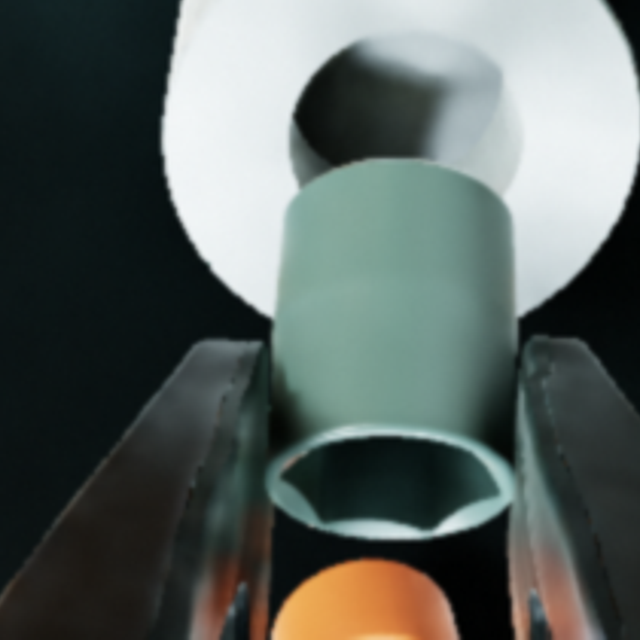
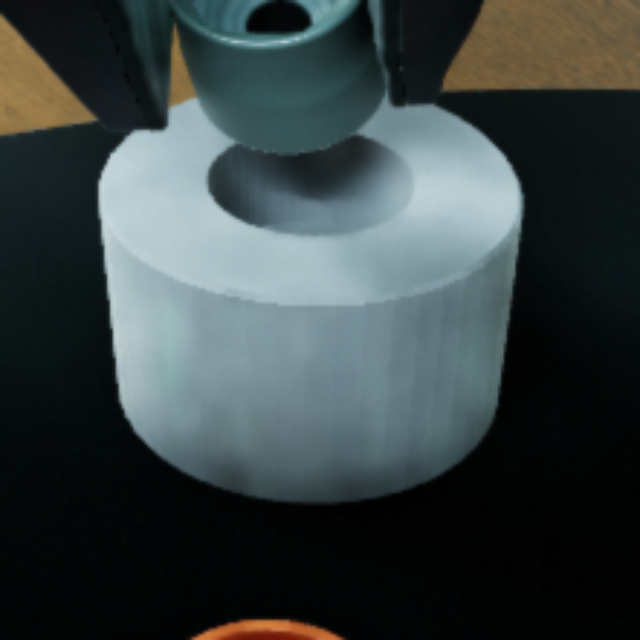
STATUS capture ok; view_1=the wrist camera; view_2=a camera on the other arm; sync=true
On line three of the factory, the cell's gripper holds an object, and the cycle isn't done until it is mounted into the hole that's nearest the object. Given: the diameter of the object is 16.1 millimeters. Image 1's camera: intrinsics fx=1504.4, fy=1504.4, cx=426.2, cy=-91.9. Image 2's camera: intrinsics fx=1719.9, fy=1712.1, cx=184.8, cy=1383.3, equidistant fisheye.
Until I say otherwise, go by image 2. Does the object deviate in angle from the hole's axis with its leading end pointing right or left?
right
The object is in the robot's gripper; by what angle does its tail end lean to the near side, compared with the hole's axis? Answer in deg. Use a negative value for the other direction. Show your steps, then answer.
If it were straight, the object would be seen about 59° from end-on
It's seen about 30° from end-on
Its tail end leans 59 - 30 = 29° to the near side, so its leading end points to the far side
Final answer: 29
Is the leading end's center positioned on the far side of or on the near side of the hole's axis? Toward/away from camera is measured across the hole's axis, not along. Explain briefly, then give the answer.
Image 2: leading end at (291, 79), hole at (311, 179)
Image 1: leading end at (398, 220), hole at (407, 140)
Let g be the gap along the axis, d the offset away from image 2's camera, and s the offset to the right in image 2
s ≈ -1.7 mm
In image 2 it looks 9.2 mm out along the axis: 0.83 g + 0.56 d = 9.2
In image 1 it looks 5.3 mm out along the axis: 0.43 g - 0.89 d + 0.18 s = 5.3
Solving: g = 11.6 mm, d = -0.7 mm
Final answer: near side
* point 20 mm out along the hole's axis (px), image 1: (435, 270)
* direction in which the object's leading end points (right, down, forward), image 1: [0.01, -0.71, 0.70]
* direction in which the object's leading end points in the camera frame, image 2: [0.16, -0.25, 0.96]
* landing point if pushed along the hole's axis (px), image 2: (292, 183)
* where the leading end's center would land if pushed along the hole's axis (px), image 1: (385, 149)
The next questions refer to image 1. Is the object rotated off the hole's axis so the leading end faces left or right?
right
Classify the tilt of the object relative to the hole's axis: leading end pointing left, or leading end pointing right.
right
